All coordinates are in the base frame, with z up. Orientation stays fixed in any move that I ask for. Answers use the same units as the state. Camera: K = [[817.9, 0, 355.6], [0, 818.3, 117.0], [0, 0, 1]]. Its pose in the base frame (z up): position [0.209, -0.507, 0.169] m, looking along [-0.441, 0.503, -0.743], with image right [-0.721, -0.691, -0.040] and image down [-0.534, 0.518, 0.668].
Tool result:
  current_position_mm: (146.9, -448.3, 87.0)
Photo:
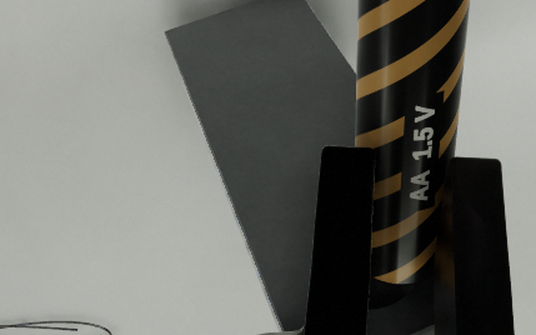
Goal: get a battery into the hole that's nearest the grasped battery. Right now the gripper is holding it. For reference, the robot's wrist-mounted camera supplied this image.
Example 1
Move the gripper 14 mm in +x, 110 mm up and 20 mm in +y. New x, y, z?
(160.9, -428.3, 197.0)
